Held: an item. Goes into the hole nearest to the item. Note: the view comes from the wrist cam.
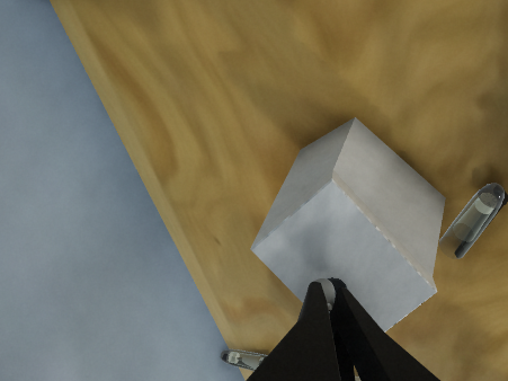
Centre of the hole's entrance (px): [333, 291]
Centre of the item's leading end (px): [321, 290]
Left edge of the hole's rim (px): [318, 289]
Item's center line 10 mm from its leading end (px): [326, 301]
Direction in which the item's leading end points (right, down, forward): [-0.14, -0.08, 0.99]
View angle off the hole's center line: 28 deg
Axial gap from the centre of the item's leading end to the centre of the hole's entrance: 5 mm
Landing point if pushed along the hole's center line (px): [322, 283]
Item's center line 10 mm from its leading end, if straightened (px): [320, 305]
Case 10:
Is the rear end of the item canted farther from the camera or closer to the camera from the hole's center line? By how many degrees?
8 deg closer
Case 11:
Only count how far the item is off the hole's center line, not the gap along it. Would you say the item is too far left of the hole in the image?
Yes
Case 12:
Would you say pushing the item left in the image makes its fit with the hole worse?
Yes
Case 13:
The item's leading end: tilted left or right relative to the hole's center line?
Left
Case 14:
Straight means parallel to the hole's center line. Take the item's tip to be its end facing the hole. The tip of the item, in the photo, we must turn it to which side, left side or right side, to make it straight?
right
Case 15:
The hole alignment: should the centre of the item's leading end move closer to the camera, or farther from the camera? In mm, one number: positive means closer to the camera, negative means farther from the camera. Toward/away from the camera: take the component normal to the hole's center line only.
-3
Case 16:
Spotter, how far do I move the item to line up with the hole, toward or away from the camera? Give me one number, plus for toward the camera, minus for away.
-3 mm
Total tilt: 14 deg
